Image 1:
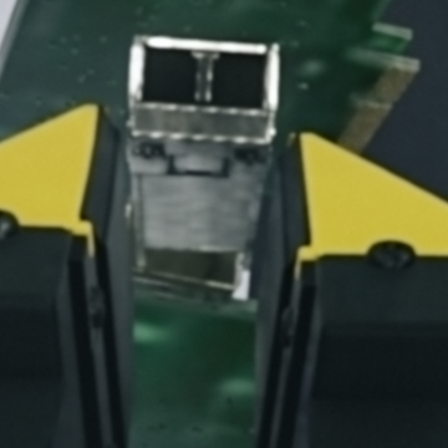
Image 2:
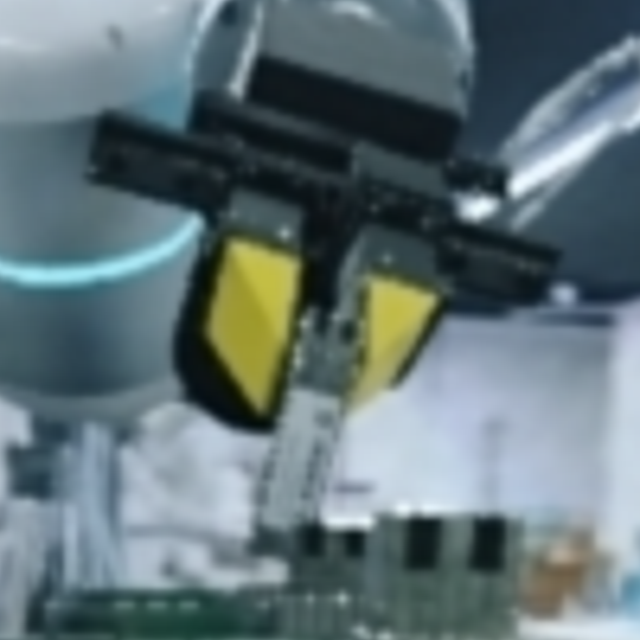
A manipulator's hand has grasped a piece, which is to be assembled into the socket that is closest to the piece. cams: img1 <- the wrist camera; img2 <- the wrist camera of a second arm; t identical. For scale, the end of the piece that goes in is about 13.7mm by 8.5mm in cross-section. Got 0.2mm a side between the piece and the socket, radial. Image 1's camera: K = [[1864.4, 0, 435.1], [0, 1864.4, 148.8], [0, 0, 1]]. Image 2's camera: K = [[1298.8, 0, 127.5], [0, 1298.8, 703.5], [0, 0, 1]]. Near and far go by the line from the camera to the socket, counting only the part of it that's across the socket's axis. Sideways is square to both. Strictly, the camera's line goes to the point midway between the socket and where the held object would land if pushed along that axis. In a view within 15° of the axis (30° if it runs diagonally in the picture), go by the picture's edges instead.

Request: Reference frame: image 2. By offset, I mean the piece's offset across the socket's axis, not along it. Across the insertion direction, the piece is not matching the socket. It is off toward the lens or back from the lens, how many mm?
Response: Back from the lens, 1.5 mm.
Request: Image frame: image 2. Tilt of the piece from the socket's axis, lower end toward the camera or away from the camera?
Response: toward
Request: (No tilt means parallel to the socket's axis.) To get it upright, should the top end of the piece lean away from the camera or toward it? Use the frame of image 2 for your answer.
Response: toward
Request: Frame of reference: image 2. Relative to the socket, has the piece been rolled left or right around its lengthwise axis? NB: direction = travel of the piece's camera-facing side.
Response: right
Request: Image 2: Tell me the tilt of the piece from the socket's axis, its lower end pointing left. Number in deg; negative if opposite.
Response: 11.7
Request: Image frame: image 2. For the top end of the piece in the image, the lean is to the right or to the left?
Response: right
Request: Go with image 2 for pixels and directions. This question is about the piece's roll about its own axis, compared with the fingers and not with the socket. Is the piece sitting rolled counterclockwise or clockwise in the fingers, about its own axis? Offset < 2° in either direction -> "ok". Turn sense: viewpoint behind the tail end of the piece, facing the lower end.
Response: ok
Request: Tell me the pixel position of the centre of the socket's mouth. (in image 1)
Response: [183, 242]
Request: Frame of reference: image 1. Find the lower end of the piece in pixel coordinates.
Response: [195, 237]
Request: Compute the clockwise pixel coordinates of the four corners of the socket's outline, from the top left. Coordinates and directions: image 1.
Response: [132, 197], [240, 219], [235, 287], [124, 266]
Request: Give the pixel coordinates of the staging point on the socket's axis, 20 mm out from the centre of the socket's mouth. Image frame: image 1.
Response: [229, 165]
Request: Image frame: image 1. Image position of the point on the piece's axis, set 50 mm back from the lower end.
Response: [202, 104]
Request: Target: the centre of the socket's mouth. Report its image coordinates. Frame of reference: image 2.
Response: [275, 582]
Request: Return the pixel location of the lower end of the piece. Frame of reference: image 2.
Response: [273, 562]
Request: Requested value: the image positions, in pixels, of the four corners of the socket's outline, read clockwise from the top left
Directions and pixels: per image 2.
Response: [241, 581], [304, 582], [310, 584], [245, 582]
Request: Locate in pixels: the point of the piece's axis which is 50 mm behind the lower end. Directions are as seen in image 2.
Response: [326, 351]
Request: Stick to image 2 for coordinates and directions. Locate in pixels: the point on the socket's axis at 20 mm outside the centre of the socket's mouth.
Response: [278, 490]
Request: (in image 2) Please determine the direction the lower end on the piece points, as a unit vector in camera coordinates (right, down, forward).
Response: [-0.25, 0.96, -0.12]
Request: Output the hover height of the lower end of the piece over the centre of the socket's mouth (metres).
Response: 0.0044 m
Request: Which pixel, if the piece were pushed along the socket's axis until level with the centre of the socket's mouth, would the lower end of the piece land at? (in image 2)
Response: [272, 582]
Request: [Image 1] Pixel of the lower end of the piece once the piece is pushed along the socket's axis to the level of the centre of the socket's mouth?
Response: [185, 253]
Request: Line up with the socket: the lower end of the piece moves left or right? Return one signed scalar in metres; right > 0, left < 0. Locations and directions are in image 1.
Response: -0.0009
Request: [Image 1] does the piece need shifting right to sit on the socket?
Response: no
